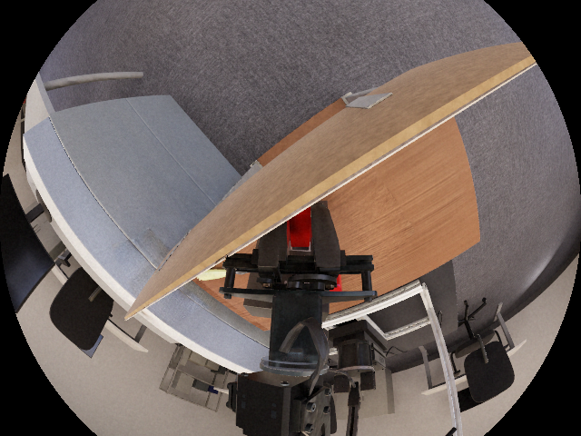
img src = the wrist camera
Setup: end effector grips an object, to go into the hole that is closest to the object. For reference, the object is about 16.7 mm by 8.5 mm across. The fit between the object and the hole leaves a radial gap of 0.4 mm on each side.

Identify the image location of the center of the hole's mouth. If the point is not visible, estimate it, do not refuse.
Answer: (300, 245)

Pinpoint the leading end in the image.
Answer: (300, 243)

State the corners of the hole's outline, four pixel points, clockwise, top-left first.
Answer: (291, 241), (309, 242), (309, 250), (290, 249)

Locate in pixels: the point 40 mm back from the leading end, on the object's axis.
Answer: (299, 216)

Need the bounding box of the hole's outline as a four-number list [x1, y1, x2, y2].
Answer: [290, 241, 309, 250]

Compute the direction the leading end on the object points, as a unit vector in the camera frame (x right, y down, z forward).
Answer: [0.05, 0.60, 0.80]

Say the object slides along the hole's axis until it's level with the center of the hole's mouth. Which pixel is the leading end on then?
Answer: (300, 249)

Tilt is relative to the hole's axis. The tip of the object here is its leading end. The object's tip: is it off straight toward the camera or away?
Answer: Away, by 5°.

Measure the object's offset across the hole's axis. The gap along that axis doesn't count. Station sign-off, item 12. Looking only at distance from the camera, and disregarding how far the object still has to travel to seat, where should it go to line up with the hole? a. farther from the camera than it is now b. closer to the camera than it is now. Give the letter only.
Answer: a

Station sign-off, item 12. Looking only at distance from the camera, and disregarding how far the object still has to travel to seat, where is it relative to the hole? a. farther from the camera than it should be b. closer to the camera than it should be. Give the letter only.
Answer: b
